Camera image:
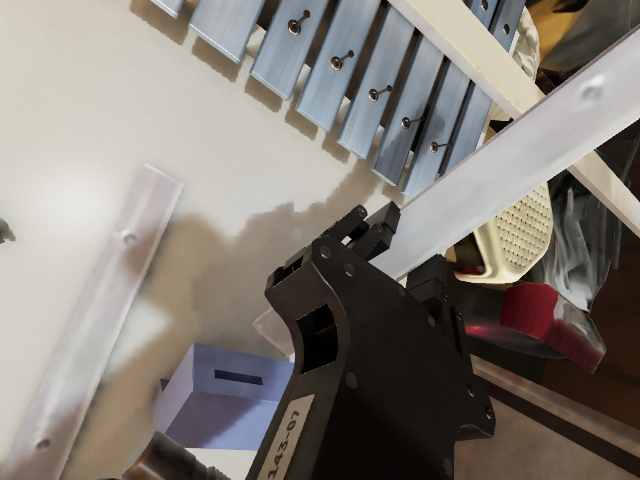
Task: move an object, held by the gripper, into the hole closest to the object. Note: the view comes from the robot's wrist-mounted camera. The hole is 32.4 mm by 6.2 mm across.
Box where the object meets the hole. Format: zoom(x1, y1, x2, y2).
zoom(140, 160, 430, 450)
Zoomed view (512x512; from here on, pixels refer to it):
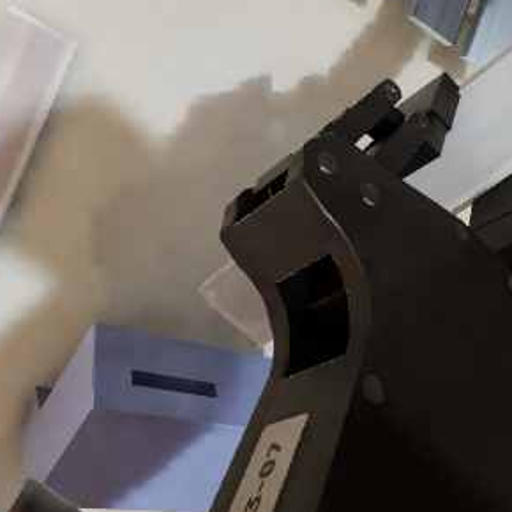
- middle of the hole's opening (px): (175, 384)
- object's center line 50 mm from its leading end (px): (326, 248)
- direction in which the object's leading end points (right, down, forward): [-0.70, 0.58, 0.41]
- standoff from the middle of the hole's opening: 25.6 mm
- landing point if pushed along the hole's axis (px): (193, 367)
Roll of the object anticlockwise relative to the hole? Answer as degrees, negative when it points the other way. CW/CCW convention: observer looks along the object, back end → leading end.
-24
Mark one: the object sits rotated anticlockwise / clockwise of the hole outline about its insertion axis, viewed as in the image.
clockwise
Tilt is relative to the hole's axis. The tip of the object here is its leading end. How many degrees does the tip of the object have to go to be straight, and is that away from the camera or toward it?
8°, toward the camera
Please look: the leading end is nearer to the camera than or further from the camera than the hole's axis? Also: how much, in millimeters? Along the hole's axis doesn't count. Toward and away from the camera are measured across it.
further, 12.0 mm
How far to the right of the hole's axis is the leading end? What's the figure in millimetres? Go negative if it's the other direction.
1.8
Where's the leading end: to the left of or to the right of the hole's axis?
right
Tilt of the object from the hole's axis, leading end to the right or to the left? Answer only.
left
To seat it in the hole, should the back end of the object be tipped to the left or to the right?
left
